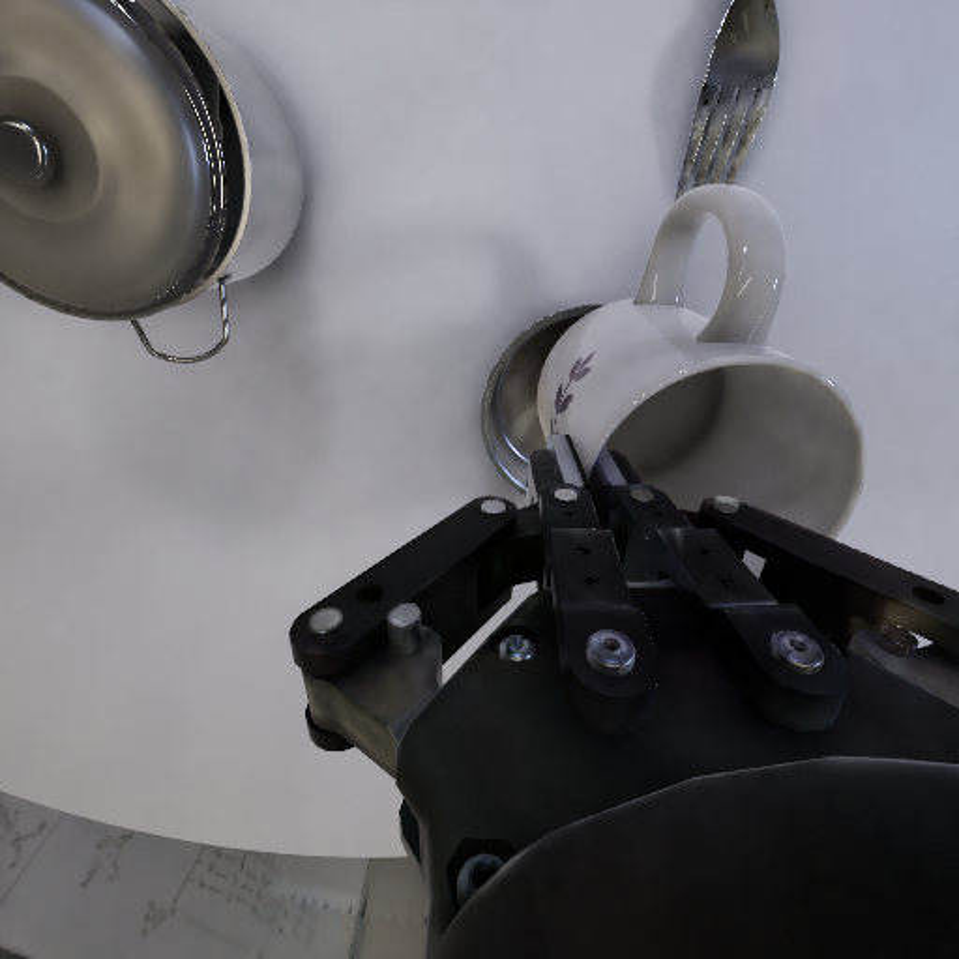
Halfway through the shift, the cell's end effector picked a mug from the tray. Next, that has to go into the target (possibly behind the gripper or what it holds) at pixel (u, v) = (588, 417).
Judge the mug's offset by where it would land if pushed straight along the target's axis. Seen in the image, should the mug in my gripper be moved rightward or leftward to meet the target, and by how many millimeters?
Leftward, 16.9 mm
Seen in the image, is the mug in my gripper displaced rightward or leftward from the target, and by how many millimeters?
Rightward, 16.9 mm
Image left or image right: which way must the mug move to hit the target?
Image left
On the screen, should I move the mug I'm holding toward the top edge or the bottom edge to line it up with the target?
bottom
